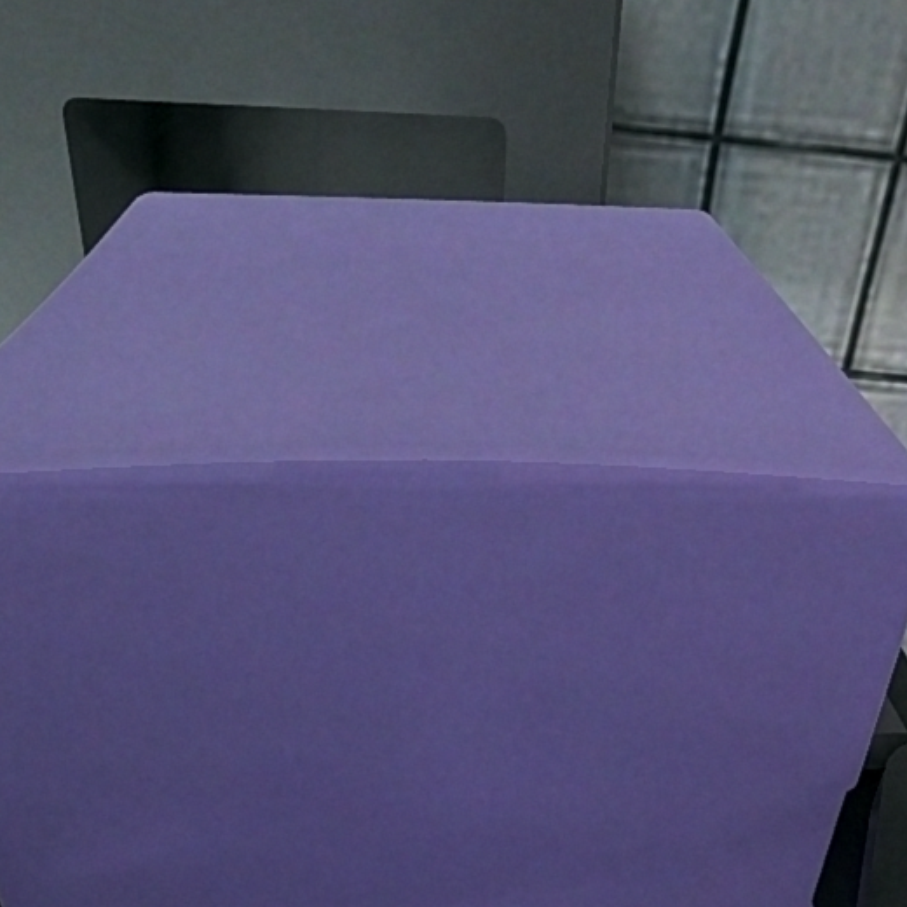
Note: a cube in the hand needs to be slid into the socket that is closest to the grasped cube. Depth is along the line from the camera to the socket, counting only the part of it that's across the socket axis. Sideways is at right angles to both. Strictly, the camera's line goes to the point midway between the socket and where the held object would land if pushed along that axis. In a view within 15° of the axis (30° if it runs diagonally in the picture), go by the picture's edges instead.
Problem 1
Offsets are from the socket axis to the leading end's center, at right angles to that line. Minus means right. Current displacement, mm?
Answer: -27.1 mm
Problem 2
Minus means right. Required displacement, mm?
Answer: 27.1 mm
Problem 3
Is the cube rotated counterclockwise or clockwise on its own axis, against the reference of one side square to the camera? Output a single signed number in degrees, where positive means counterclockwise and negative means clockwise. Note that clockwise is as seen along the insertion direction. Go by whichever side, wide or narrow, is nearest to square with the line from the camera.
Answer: 1
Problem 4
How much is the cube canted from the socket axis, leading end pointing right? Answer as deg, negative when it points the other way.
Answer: -8
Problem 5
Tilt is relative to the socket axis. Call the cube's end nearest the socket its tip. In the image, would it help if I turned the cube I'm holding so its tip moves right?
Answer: Yes
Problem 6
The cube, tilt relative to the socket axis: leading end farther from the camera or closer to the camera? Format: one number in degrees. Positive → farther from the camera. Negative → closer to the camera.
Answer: -3
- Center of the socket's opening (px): (295, 319)
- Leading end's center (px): (431, 443)
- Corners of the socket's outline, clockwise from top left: (59, 93), (507, 118), (491, 507), (118, 488)
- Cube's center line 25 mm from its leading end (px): (429, 547)
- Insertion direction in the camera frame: [0.01, -0.43, 0.90]
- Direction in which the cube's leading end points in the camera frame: [-0.08, -0.53, 0.85]
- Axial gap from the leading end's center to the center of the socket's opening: 40.2 mm
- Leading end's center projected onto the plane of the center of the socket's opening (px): (454, 354)
